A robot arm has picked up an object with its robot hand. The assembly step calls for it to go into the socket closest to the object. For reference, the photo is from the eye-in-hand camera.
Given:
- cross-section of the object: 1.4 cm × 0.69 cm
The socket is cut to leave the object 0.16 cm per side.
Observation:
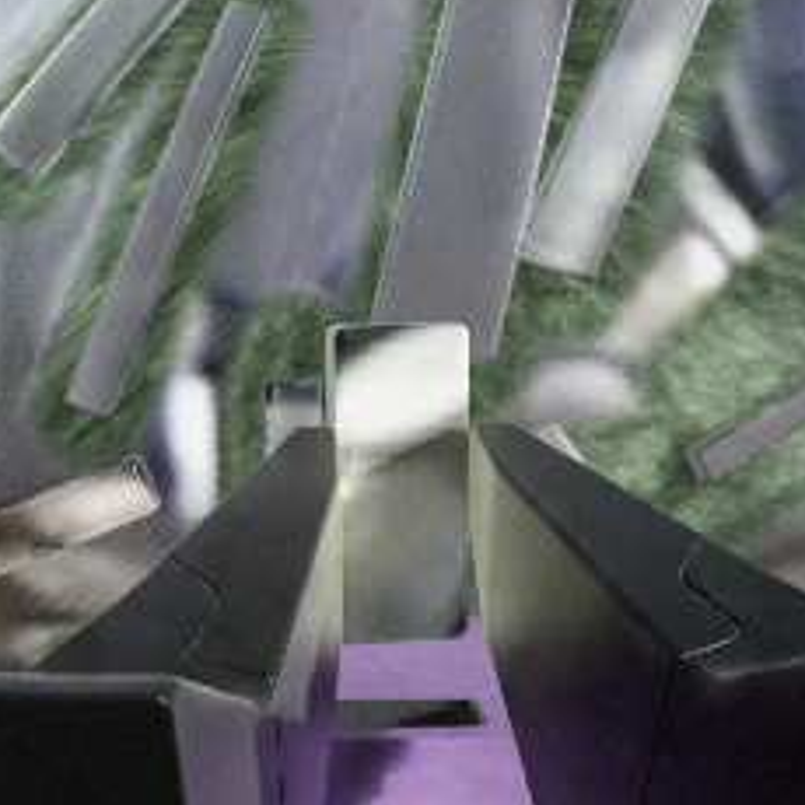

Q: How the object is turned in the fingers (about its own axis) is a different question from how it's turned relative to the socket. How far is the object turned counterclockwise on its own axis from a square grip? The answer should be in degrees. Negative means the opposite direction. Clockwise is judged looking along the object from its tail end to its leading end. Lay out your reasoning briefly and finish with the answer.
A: Across its leading end, its midline runs from (334, 639) to (462, 631)
Square in the fingers, that would run from (333, 636) to (463, 633)
So it's rolled about 7° counterclockwise
So: 7
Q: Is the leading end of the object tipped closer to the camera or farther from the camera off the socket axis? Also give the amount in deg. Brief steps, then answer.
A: If it were straight, the object would be seen about 77° from end-on
It's seen about 72° from end-on
Its tail end leans 77 - 72 = 5° closer to the camera, so its leading end points farther from the camera
So: 5° farther
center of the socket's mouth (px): (397, 713)
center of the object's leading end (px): (399, 635)
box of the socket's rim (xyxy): [318, 699, 482, 727]
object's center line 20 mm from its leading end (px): (398, 450)
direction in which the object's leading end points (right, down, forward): [0.02, 0.99, 0.11]
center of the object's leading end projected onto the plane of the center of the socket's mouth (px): (396, 717)
